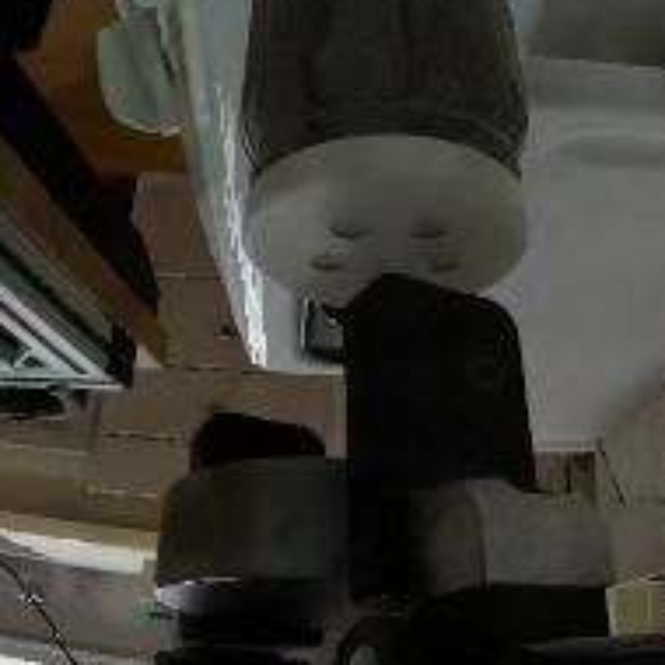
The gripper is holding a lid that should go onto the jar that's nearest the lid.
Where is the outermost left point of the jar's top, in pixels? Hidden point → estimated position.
(240, 253)
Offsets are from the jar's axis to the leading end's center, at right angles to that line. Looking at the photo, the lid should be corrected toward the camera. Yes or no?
Yes
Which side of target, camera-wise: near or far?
Far.
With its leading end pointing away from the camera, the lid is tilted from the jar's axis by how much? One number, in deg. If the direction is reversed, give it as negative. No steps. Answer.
6.4
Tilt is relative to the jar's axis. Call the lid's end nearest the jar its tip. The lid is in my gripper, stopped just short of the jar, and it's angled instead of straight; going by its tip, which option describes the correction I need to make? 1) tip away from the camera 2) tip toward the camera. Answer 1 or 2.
2
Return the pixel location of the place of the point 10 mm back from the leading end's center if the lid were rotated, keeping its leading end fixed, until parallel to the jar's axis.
(324, 582)
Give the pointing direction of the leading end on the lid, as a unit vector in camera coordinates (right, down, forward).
[0.06, -0.78, 0.62]
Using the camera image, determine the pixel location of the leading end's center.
(327, 509)
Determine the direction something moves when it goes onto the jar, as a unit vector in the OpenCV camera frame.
[0.07, -0.85, 0.53]
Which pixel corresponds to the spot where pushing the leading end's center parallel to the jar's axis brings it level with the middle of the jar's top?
(335, 294)
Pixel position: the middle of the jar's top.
(386, 254)
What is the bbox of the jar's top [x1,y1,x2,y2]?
[241, 174, 532, 313]
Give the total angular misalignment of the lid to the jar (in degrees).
6.5
